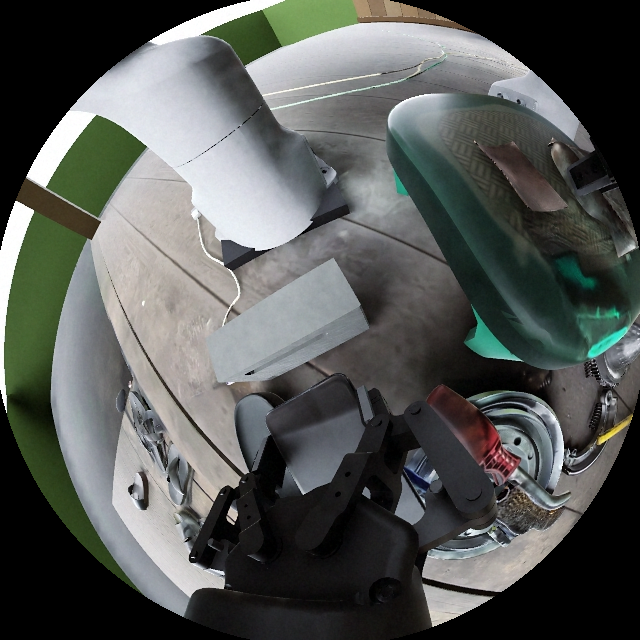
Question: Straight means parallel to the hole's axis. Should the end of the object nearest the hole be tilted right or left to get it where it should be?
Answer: right

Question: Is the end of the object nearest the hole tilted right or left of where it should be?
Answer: left

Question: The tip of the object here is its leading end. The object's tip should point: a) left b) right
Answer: b

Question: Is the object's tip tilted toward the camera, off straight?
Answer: No.

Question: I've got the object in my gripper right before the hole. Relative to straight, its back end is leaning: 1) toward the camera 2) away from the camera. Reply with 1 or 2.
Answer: 1
